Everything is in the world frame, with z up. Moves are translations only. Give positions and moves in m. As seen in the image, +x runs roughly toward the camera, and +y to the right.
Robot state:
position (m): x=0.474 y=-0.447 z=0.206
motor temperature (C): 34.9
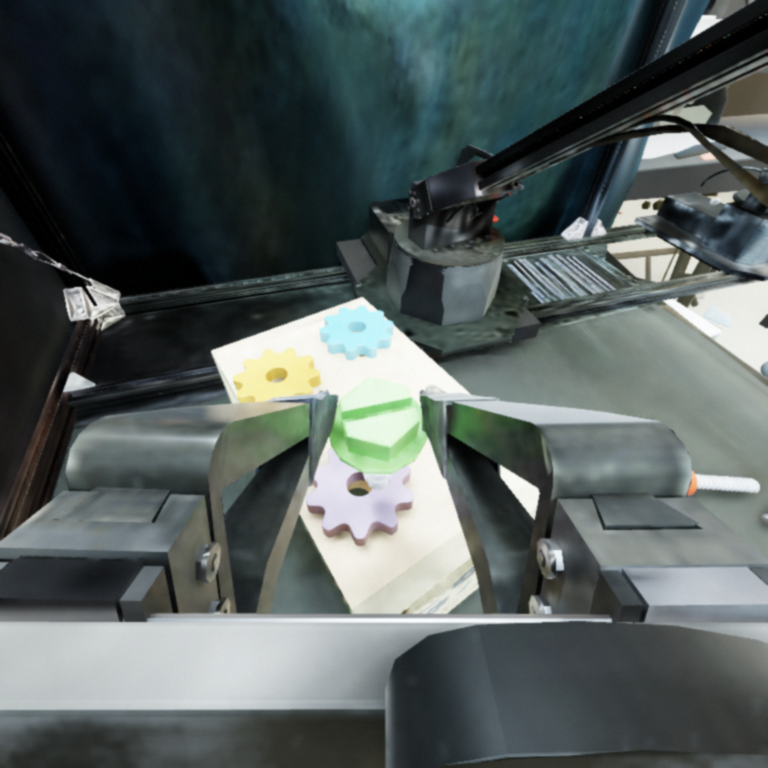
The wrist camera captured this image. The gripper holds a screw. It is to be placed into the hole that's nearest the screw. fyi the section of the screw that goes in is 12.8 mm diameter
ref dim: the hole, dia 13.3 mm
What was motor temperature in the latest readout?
34.9 C
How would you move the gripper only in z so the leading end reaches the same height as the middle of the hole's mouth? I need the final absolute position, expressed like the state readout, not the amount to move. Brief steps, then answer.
Now at x=0.474 y=-0.447 z=0.206
Move by x=0.000 y=0.000 z=-0.016
x: 0.474 + 0.000 = 0.474
y: -0.447 + 0.000 = -0.447
z: 0.206 - 0.016 = 0.190
=> x=0.474 y=-0.447 z=0.190
